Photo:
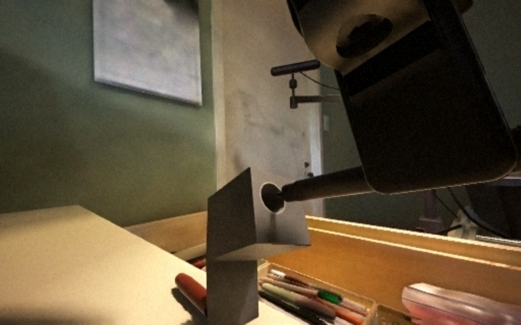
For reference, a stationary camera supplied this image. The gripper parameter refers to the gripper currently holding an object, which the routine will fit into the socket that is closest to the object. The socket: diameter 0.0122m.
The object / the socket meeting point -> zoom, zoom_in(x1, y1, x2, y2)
zoom_in(230, 120, 340, 230)
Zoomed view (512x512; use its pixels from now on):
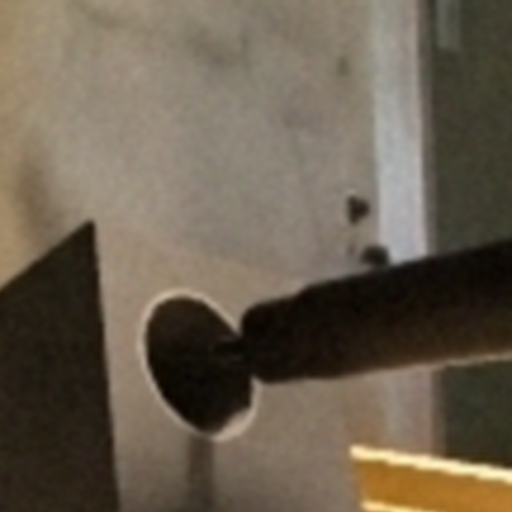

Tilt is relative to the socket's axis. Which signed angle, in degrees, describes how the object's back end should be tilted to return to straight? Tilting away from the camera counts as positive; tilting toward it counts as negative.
+10°

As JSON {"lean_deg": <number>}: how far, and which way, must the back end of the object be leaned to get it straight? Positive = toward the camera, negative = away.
{"lean_deg": -10}

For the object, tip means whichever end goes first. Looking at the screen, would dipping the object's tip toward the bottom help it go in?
Yes

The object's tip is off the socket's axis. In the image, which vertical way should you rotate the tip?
Down
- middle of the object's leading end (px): (216, 352)
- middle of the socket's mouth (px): (201, 362)
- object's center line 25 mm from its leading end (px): (469, 305)
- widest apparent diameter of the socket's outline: 149 px
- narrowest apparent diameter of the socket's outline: 97 px
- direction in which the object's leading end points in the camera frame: [-0.58, 0.24, 0.78]
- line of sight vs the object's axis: 40°
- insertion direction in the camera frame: [-0.62, 0.46, 0.64]
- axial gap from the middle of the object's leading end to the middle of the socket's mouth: 1.7 mm
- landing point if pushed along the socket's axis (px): (202, 359)
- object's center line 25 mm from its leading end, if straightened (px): (467, 216)
